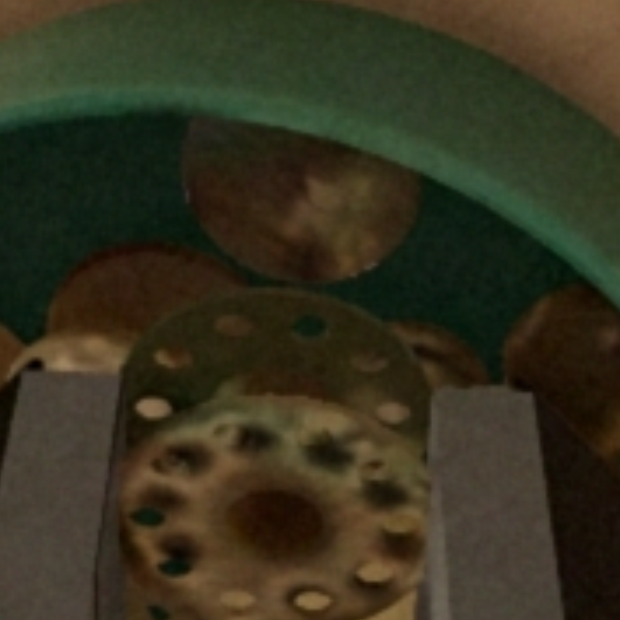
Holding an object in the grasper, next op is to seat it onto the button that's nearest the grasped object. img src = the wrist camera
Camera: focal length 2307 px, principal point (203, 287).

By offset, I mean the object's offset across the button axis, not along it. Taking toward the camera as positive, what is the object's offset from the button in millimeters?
-3 mm
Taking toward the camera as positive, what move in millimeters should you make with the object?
3 mm
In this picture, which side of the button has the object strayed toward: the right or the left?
It has strayed toward the right.
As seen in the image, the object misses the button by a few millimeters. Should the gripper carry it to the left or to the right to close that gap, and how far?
To the left, 4 mm
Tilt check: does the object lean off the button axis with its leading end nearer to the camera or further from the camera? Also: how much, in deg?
Nearer, 5 degrees
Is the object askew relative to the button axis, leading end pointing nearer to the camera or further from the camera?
Nearer
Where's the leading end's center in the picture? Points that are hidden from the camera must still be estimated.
(272, 406)
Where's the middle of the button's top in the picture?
(295, 183)
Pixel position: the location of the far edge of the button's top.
(257, 280)
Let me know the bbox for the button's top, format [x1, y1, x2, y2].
[179, 70, 417, 287]
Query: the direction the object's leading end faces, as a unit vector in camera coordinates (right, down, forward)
[0.05, -0.63, 0.77]
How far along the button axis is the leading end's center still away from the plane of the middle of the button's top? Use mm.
23 mm
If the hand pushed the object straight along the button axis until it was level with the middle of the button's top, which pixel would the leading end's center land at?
(339, 234)
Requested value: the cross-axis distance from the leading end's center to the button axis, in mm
5 mm
